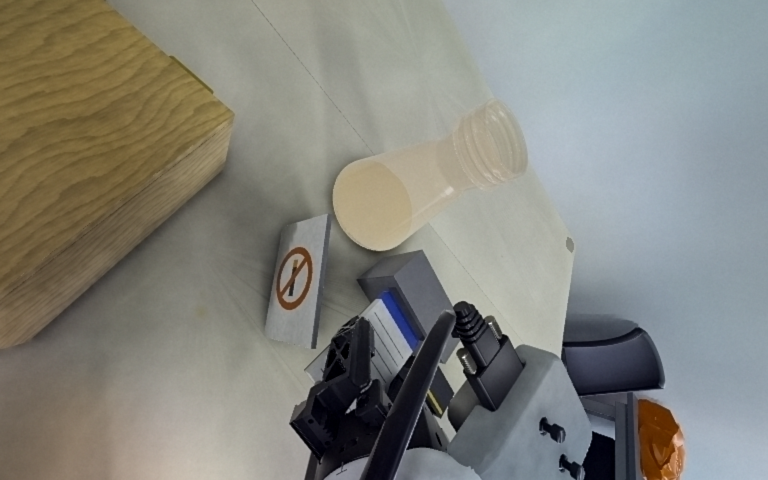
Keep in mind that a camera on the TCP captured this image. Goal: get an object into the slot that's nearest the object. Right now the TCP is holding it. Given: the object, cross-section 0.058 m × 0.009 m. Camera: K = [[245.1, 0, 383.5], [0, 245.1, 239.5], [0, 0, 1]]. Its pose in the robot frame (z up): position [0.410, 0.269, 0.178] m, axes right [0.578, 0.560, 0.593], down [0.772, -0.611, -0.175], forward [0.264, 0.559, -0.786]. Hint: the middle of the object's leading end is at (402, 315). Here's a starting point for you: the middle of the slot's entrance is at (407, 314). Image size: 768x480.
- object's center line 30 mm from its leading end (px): (381, 340)
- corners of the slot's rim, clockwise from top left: (387, 287), (395, 287), (427, 342), (418, 340)
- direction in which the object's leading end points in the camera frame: [0.62, -0.49, 0.61]
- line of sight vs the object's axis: 61°
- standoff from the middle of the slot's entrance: 3 mm
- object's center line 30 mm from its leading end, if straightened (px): (380, 339)
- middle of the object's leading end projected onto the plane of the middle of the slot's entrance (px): (404, 313)
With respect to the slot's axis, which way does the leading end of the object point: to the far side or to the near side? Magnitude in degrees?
far side, 1°
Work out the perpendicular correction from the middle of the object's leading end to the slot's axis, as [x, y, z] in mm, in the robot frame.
[1.3, -0.2, 3.7]
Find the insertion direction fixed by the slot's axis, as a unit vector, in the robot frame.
[0.16, 0.99, 0.00]
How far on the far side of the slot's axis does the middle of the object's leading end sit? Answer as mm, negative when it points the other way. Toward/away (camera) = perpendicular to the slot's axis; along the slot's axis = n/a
+2
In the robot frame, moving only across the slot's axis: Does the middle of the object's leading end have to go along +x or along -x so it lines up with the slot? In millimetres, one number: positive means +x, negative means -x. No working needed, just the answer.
+1
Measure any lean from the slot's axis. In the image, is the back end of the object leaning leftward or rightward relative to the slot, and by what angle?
Rightward, 2°
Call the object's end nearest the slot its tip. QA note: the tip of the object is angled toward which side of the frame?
Left
